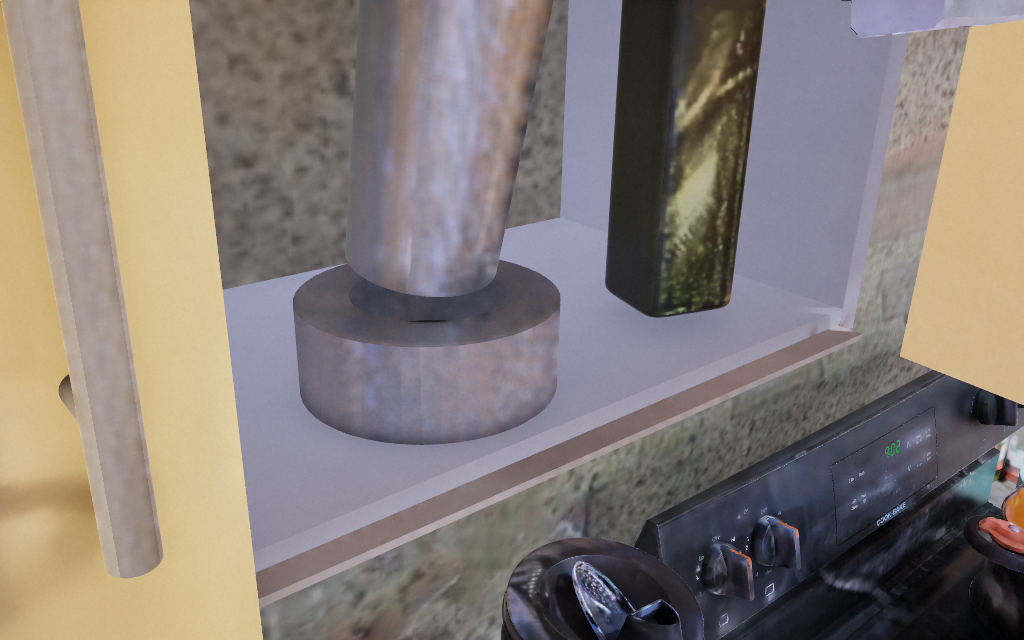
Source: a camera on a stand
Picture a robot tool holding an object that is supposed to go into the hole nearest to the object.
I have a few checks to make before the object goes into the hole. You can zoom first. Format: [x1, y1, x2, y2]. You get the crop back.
[170, 0, 710, 540]
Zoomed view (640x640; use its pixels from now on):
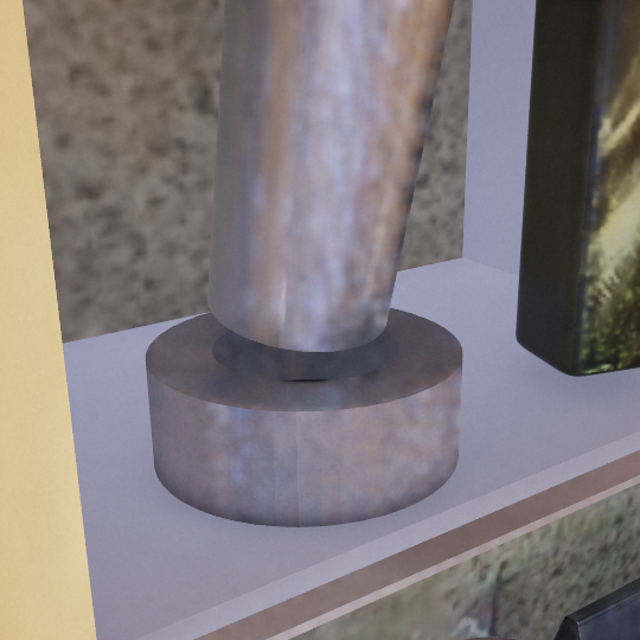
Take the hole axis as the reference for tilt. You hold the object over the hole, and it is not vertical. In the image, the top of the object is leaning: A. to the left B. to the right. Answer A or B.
B
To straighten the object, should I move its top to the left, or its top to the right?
Top to the left
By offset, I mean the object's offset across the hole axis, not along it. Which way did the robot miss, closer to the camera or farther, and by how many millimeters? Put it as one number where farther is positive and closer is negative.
+2.2 mm
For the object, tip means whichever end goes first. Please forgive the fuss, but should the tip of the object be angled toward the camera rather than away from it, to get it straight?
Yes
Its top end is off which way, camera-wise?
Toward the camera.
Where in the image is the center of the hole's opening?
[306, 346]
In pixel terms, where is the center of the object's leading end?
[298, 309]
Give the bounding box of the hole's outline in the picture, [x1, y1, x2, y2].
[212, 316, 398, 381]
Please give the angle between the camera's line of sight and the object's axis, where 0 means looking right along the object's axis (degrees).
64 deg
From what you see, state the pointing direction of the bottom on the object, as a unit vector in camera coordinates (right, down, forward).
[-0.17, 0.86, 0.48]
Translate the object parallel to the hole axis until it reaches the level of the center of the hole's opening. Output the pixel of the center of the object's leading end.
[298, 344]
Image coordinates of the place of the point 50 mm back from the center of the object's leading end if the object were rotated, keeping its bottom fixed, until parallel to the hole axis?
[295, 182]
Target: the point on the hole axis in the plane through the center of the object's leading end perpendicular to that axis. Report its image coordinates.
[305, 311]
